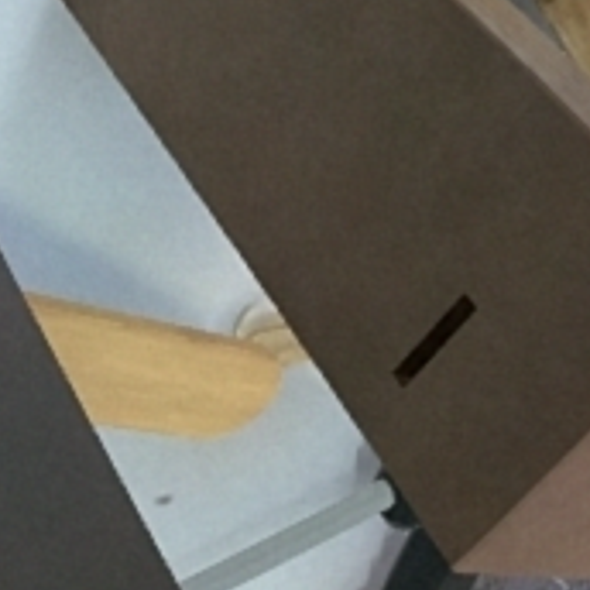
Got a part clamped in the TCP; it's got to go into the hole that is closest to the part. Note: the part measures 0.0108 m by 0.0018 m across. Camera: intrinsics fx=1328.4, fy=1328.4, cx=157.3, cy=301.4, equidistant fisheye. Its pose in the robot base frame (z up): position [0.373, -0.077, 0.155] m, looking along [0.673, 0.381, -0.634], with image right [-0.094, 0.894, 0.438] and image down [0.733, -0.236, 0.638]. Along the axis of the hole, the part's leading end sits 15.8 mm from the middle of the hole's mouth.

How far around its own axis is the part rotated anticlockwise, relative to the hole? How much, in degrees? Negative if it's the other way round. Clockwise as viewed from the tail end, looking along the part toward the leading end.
+1.6

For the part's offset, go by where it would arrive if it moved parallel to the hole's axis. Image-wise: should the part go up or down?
Up

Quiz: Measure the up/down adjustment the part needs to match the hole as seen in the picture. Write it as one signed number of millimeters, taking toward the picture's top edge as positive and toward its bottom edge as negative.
+9.3 mm

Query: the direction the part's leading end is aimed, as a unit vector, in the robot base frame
[0.53, 0.85, -0.04]

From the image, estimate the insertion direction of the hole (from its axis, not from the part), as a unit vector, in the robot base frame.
[0.53, 0.85, 0.00]

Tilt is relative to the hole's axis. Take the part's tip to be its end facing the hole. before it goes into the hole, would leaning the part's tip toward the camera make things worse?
no

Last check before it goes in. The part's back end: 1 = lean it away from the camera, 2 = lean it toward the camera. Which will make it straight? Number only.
1

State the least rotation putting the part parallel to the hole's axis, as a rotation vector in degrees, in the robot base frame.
[2, -1, 0]

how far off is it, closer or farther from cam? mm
farther, 5.9 mm

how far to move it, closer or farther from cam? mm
closer, 5.9 mm
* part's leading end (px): (265, 398)
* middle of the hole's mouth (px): (433, 341)
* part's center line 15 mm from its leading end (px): (154, 379)
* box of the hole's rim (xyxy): [391, 291, 477, 389]
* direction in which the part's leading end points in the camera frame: [0.69, 0.16, 0.70]
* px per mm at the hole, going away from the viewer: 8.2
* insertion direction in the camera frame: [0.71, 0.19, 0.68]
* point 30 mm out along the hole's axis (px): (233, 280)
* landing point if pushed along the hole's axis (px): (365, 419)
